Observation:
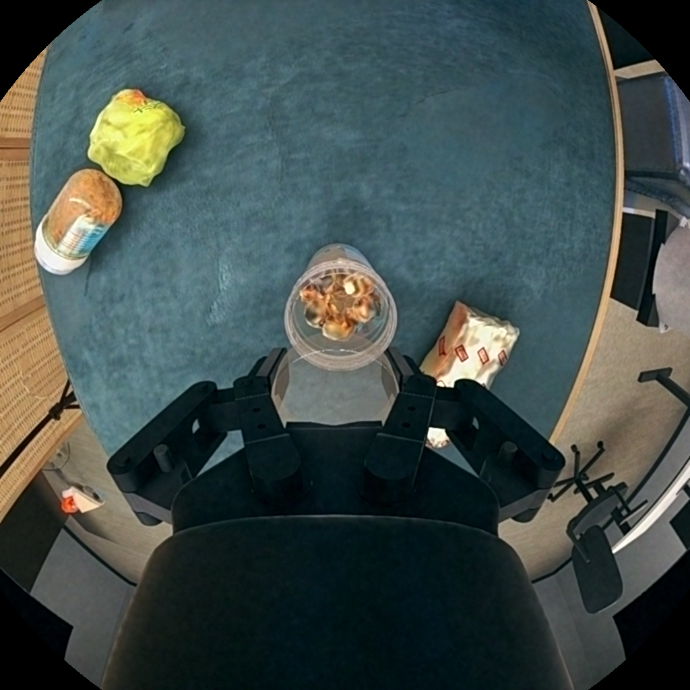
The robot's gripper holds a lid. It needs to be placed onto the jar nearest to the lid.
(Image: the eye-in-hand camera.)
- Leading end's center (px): (335, 386)
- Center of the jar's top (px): (341, 322)
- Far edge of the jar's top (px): (341, 371)
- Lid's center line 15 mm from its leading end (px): (335, 406)
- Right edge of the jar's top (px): (397, 321)
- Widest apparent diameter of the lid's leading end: 117 px
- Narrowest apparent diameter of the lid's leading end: 97 px
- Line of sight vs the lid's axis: 34°
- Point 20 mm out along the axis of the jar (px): (342, 339)
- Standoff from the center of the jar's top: 18.5 mm
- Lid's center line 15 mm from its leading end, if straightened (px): (335, 405)
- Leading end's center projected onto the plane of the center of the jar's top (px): (335, 366)
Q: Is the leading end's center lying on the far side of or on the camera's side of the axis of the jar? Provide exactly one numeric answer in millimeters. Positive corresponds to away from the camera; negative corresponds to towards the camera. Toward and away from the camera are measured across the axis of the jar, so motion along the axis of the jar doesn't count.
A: 24.1
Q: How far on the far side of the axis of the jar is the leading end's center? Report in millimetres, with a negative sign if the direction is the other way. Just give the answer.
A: 24.1
